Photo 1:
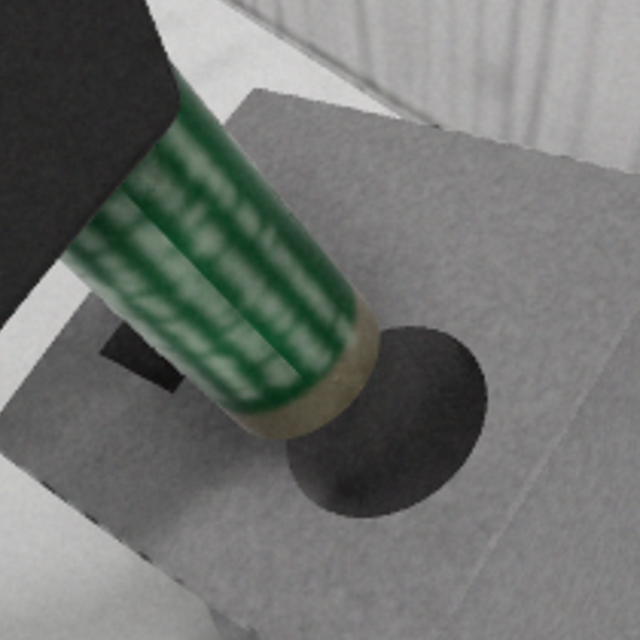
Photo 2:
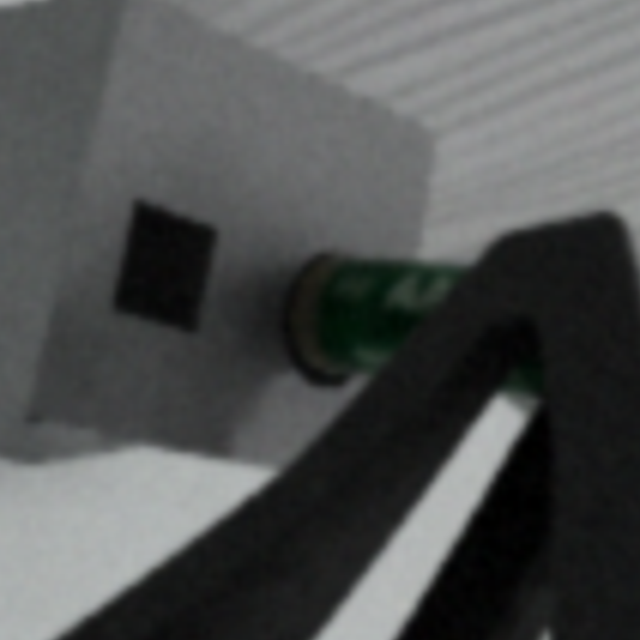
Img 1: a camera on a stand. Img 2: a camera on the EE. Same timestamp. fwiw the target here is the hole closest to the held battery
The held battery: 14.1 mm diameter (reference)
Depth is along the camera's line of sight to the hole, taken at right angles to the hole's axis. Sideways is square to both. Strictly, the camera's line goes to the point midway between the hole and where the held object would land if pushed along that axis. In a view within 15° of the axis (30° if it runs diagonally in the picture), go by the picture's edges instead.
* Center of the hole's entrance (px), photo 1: (383, 418)
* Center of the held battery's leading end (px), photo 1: (306, 366)
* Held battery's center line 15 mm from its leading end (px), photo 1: (203, 258)
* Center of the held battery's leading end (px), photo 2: (329, 313)
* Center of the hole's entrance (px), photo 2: (333, 319)
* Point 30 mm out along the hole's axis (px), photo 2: (530, 331)
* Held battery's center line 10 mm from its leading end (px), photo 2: (391, 319)
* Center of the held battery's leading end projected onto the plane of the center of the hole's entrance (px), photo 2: (301, 311)
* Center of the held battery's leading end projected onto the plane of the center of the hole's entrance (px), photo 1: (332, 396)
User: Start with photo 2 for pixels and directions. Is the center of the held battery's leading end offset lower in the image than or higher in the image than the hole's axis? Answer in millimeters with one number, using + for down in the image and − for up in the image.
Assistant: -0.7
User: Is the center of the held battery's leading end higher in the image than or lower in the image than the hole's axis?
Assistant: Higher
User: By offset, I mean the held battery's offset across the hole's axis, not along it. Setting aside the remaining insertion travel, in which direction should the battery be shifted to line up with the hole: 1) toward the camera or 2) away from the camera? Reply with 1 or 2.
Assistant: 2
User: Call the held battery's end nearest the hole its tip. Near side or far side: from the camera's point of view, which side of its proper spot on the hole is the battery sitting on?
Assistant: Near side
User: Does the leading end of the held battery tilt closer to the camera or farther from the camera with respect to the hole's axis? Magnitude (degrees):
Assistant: 2 deg farther
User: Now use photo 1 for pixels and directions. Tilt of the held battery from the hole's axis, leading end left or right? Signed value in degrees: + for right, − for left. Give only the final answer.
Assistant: 2
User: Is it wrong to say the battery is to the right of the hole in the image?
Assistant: Yes
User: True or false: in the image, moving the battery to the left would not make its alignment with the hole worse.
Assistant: False
